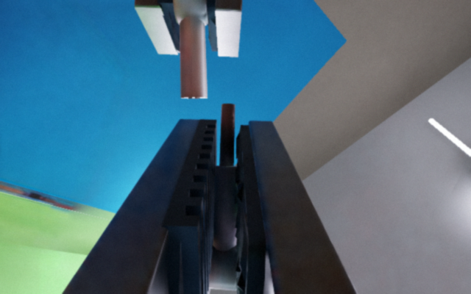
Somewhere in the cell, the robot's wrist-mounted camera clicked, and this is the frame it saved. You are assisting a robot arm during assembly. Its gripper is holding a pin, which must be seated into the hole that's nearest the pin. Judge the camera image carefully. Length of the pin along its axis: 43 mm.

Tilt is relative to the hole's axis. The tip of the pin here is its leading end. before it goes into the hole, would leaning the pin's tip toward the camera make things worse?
no

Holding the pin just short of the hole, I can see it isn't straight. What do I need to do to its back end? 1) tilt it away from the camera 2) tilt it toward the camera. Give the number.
1

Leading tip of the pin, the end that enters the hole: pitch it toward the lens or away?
Toward the lens

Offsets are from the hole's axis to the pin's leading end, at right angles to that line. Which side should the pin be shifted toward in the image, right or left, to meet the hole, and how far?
Left, 8 mm
